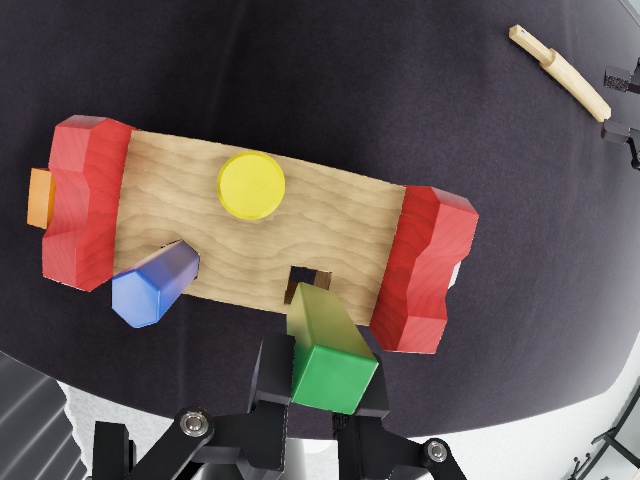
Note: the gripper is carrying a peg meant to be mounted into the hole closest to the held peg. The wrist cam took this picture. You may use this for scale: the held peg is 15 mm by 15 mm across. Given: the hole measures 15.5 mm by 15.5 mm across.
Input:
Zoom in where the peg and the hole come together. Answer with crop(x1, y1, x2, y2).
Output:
crop(230, 260, 390, 420)
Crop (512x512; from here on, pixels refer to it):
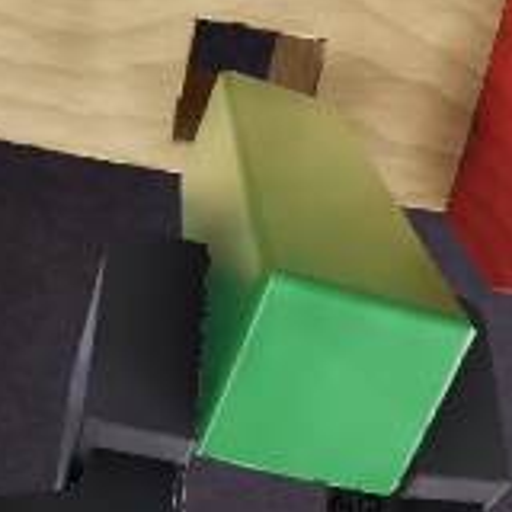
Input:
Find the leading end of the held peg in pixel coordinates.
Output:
[260, 144]
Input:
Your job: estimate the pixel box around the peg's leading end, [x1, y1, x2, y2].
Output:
[177, 64, 343, 220]
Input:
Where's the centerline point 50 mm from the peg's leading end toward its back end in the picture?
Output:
[325, 367]
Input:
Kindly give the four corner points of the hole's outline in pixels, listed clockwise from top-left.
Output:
[197, 17], [325, 41], [296, 160], [171, 139]
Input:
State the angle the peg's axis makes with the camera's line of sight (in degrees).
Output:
19 degrees
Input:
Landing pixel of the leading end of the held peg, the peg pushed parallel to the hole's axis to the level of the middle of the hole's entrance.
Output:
[255, 128]
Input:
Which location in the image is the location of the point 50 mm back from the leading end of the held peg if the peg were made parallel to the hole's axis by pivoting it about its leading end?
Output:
[343, 415]
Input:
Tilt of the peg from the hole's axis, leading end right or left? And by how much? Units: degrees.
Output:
0 degrees
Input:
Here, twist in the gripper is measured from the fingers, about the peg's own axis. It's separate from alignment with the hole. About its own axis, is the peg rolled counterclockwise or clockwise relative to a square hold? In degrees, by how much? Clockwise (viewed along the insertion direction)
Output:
Clockwise, 5 degrees
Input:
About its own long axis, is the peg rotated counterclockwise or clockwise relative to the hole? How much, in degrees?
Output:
Clockwise, 8 degrees
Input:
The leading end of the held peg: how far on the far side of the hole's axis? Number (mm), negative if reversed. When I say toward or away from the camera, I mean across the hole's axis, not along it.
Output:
+5
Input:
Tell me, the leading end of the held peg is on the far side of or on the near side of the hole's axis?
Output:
Far side
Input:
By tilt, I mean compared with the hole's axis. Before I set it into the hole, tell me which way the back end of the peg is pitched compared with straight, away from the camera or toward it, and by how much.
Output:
Toward the camera by 5°
